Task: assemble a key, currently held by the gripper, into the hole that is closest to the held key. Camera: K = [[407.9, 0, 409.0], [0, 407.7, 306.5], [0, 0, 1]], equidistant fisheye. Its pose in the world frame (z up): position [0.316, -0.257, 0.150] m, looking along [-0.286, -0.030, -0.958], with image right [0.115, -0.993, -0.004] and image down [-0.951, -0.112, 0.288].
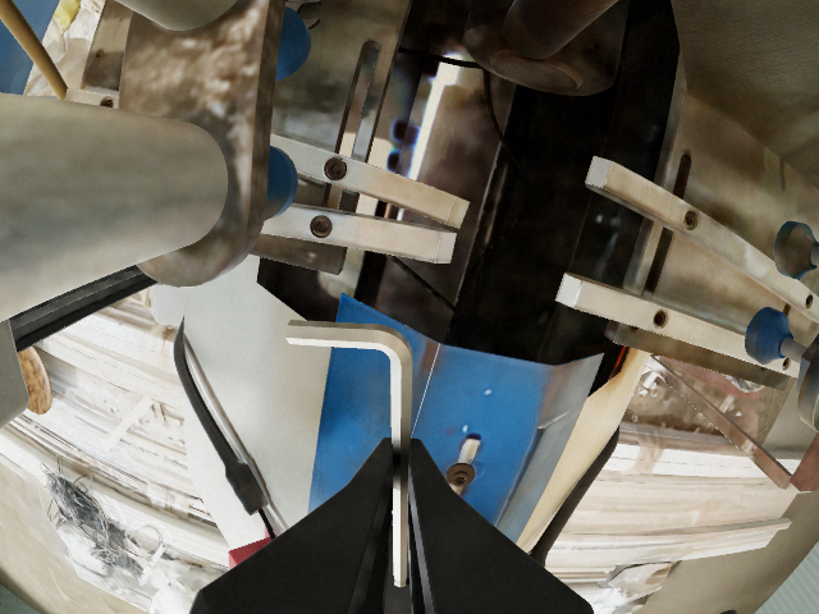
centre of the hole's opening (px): [401, 581]
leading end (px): [400, 583]
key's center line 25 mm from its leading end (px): [400, 555]
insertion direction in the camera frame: [-0.02, 0.96, 0.29]
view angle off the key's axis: 26°
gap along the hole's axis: 0.009 m
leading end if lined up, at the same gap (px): [401, 569]
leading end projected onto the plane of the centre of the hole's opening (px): [400, 594]
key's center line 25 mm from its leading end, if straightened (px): [400, 547]
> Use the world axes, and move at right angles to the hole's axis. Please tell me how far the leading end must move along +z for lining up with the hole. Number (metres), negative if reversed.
-0.008
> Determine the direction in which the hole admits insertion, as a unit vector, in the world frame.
[-1.00, -0.10, 0.00]
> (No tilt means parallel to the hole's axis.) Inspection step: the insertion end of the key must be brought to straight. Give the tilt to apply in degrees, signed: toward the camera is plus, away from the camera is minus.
9°
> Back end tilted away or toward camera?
toward
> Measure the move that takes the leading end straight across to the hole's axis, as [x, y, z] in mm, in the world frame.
[0.0, -0.4, -7.6]
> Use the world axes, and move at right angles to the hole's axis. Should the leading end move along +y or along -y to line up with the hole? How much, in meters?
0.000 m
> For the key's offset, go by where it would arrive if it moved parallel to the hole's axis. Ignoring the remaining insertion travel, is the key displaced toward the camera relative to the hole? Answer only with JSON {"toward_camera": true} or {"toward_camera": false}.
{"toward_camera": true}
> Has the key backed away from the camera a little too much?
No
